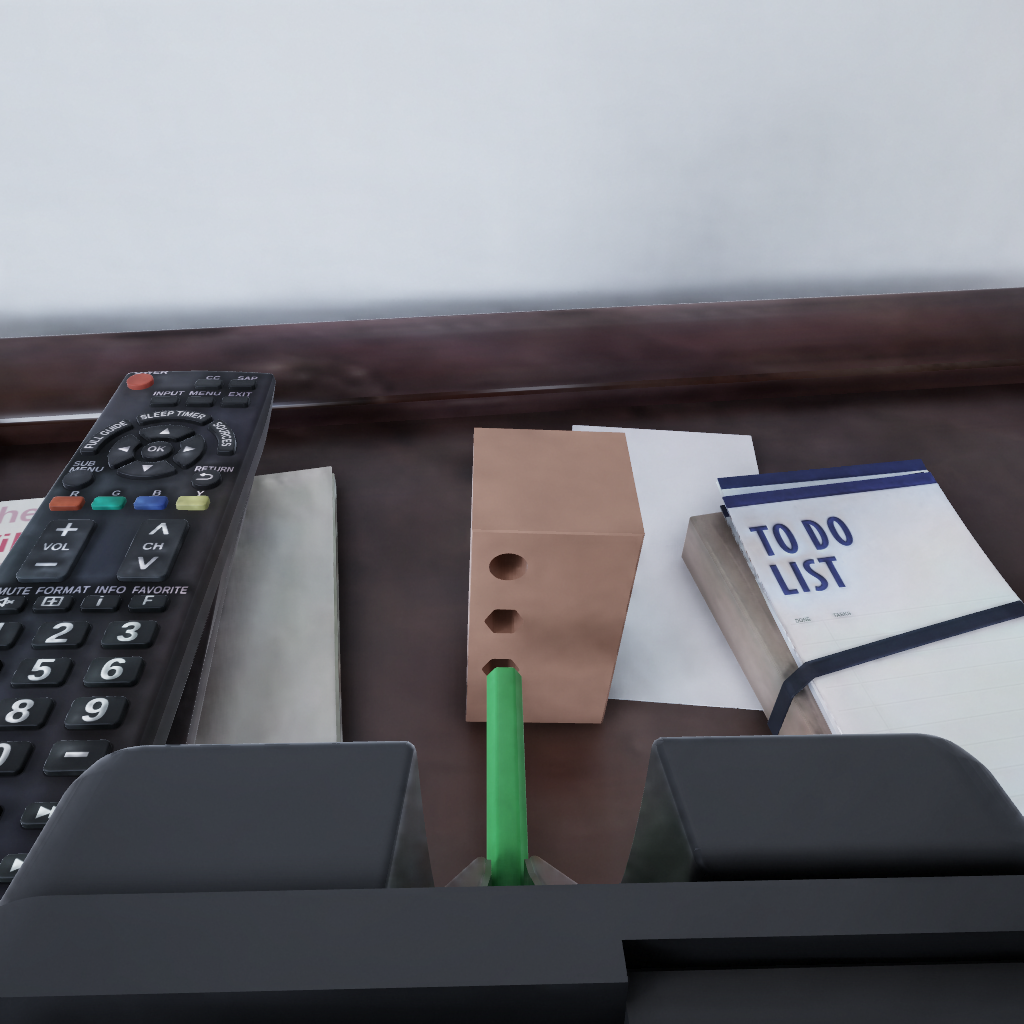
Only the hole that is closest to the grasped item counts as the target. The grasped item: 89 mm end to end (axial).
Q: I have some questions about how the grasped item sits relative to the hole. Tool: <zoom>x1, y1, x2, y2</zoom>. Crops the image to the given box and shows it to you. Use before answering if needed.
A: <zoom>340, 520, 630, 810</zoom>
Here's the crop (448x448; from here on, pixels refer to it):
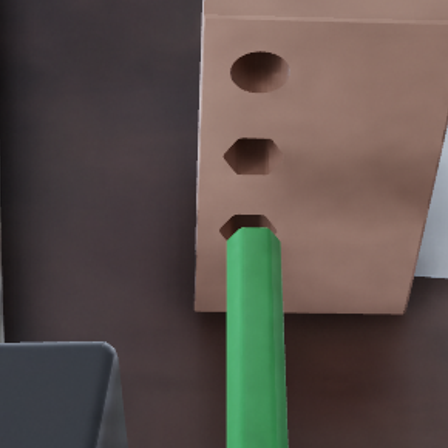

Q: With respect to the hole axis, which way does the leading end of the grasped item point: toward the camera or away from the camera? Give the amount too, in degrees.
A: Toward, 1°

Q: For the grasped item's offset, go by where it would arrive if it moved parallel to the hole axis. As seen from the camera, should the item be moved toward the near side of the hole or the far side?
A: far

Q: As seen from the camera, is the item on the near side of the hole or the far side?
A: near

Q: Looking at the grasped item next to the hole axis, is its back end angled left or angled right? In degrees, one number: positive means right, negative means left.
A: 0

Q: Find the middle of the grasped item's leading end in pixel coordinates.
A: (253,239)

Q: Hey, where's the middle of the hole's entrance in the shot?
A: (253,156)

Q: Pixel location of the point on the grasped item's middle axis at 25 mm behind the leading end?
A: (256,399)

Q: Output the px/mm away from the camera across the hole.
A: 4.2

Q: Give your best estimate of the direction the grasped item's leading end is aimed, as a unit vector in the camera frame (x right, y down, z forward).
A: [-0.02, -0.69, 0.72]

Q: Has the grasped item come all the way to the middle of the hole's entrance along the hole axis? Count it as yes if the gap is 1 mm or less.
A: No

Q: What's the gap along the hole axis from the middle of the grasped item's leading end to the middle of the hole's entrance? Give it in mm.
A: 18.5 mm

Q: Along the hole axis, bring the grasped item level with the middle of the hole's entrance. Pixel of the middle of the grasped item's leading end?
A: (251,142)

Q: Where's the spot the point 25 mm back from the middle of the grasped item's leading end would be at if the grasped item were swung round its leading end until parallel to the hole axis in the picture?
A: (256,397)
